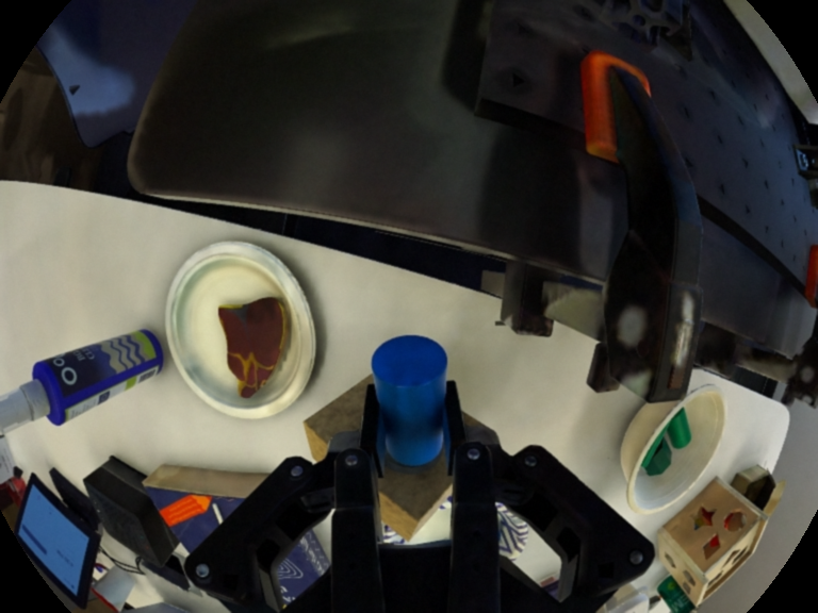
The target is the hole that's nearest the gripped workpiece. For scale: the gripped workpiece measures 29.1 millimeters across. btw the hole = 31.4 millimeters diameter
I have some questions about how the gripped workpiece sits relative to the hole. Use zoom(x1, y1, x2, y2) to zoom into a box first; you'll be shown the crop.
zoom(330, 300, 550, 520)
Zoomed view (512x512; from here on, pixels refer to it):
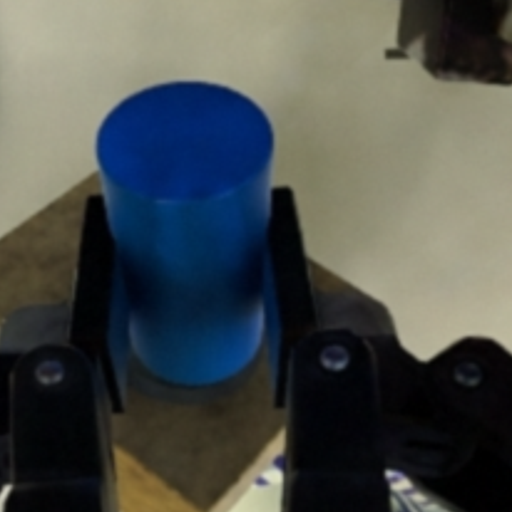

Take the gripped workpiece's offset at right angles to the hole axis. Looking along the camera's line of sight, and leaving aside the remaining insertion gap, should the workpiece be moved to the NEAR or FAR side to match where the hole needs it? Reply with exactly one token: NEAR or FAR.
FAR

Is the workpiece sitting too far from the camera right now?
No

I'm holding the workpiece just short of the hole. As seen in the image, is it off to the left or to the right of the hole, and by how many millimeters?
To the right, 3 mm

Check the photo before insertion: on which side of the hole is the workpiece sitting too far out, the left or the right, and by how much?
The right, 3 mm

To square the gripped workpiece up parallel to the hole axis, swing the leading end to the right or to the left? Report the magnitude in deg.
left, 9°

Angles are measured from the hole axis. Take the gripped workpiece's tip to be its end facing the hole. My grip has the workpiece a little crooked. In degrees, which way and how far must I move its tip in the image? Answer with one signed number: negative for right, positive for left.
9°
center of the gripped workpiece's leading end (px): (196, 329)
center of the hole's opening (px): (183, 331)
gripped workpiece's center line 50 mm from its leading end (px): (185, 177)
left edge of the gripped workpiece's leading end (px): (132, 320)
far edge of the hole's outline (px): (195, 280)
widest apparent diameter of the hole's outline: 133 px
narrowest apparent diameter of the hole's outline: 110 px
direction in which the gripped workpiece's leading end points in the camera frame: [0.05, 0.83, 0.56]
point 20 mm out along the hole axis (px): (193, 285)
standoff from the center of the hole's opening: 10 mm
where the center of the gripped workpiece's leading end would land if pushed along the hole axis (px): (190, 351)
